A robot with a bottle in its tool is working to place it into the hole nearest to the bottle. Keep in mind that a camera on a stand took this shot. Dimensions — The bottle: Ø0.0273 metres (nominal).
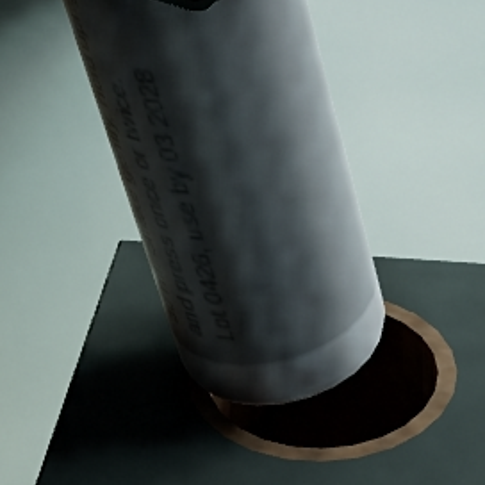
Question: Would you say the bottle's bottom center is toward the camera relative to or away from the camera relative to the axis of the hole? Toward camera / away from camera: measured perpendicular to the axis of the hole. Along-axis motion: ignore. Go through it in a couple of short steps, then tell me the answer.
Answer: Bottom at (286, 342), hole at (322, 373)
Gap along the axis ≈ 2.2 mm
Pushed straight in, it lands at (286, 356)
Its miss has a component of 18.8 px away from the camera
Scale that way ≈ 4.77 px/mm
Offset = 18.8 / 4.77 = 3.9 mm
So: away
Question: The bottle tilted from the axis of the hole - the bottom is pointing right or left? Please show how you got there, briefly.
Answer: Bottom at (286, 342)
30 mm back along its center line: (232, 157)
If it were straight, that would be at (276, 151)
The difference has a component of 44.7 px left
At about 8.15 px/mm, that's 44.7 / 8.15 = 5.5 mm
Its top leans asin(5.5 / 30) = 11° that way, so its bottom points right
So: right
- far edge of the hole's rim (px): (319, 303)
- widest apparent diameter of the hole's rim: 231 px
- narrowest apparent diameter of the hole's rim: 144 px
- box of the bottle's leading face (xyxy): [187, 278, 386, 411]
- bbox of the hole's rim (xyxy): [207, 303, 438, 448]
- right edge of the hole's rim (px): (438, 368)
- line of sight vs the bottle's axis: 52 degrees
